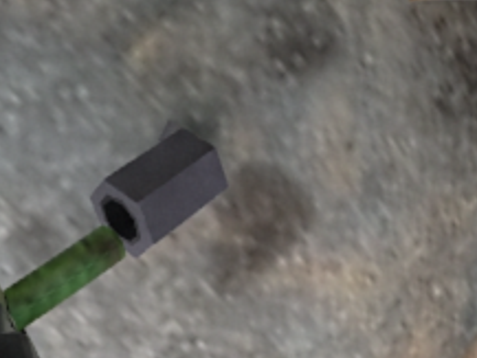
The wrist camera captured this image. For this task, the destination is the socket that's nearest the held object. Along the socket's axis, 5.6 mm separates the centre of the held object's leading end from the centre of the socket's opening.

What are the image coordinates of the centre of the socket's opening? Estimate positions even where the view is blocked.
[120, 220]
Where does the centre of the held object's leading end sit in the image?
[114, 240]
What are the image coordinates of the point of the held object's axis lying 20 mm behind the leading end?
[62, 276]
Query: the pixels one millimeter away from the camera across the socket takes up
1.6
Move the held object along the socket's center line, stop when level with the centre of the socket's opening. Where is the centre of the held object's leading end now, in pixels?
[127, 231]
